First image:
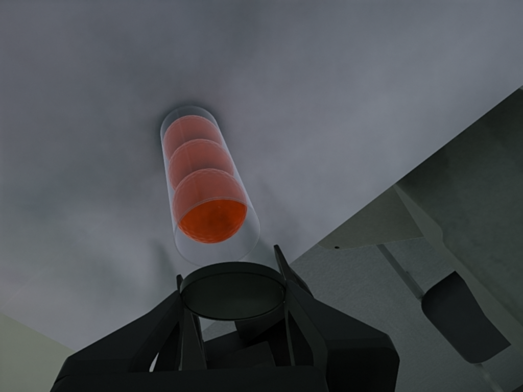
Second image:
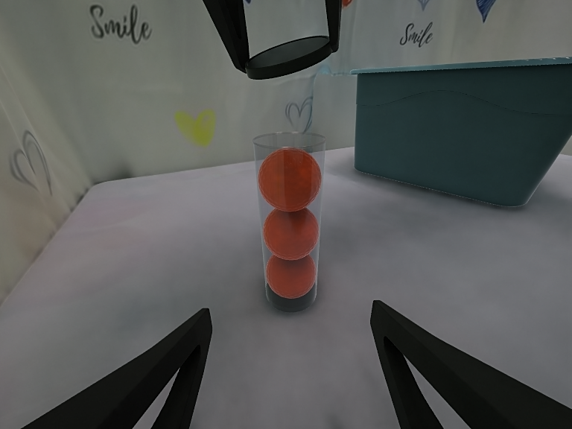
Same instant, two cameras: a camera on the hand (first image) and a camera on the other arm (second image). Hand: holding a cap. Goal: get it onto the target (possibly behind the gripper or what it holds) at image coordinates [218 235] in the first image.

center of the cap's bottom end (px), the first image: [233, 288]
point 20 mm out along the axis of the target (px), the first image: [225, 259]
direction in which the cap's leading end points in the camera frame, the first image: [-0.06, -0.77, 0.64]
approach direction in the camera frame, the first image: [-0.25, -0.52, 0.82]
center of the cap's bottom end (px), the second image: [288, 61]
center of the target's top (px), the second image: [289, 138]
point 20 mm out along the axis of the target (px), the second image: [288, 103]
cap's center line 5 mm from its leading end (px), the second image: [286, 51]
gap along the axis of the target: 40.3 mm
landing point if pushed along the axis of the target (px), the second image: [289, 138]
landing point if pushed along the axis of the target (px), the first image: [218, 235]
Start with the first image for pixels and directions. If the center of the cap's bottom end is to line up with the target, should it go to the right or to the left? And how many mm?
0.1 mm left
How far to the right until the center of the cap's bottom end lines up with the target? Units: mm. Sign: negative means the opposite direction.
-0.1
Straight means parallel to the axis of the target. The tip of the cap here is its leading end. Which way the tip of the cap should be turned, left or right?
It should be turned to the left.
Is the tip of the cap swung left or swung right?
It's swung right.
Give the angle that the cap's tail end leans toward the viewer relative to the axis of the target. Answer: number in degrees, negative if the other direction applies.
-16
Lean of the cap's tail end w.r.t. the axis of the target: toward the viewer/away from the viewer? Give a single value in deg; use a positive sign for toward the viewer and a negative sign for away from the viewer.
-16
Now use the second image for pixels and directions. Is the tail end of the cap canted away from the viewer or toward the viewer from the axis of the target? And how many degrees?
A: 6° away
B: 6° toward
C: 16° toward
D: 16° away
C
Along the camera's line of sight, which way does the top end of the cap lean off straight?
Toward the camera
